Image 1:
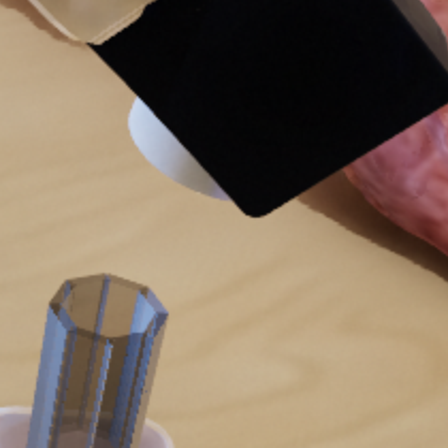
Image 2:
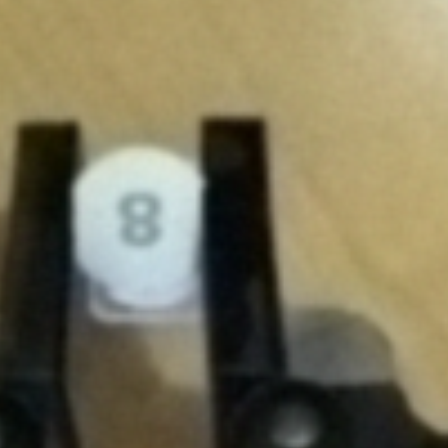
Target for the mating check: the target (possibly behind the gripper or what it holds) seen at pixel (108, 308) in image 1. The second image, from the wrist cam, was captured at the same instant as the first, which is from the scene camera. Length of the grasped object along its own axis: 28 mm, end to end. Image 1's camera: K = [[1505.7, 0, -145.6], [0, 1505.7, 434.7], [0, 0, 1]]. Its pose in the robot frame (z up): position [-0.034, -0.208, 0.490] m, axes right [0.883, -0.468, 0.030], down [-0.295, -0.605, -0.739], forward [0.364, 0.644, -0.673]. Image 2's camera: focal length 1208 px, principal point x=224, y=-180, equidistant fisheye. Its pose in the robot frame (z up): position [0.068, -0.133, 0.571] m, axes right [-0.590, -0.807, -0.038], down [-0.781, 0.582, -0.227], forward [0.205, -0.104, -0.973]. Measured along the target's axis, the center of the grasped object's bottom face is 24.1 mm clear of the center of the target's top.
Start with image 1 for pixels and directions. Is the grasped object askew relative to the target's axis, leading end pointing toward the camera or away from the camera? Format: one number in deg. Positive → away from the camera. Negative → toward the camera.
2
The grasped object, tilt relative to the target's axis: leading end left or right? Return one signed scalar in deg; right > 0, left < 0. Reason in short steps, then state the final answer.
Leading end at x=211, y=146
10 mm back along its center line: x=252, y=64
If it were straight, that would be at x=230, y=56
The difference has a component of 23.0 px right
At about 10.55 px/mm, that's 23.0 / 10.55 = 2.2 mm
Its rear end leans asin(2.2 / 10) = 13° that way, so its leading end points left
Answer: -13
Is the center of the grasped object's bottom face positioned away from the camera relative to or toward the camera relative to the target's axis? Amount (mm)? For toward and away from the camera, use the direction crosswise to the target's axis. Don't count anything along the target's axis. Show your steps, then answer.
Leading end at x=211, y=146, target at x=108, y=308
Gap along the axis ≈ 24.1 mm
Pushed straight on, it lands at x=170, y=332
Its miss has a component of 13.1 px toward the camera
Scale that way ≈ 5.32 px/mm
Offset = 13.1 / 5.32 = 2.5 mm
Answer: Toward, 2.5 mm
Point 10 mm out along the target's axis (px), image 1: x=121, y=235
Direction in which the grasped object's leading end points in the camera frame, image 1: [-0.23, 0.66, 0.72]
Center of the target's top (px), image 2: x=143, y=268
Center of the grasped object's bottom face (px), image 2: x=148, y=242
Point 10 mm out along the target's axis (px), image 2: x=136, y=277
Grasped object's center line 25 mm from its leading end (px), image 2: x=140, y=222
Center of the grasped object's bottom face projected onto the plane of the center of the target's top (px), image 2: x=164, y=224
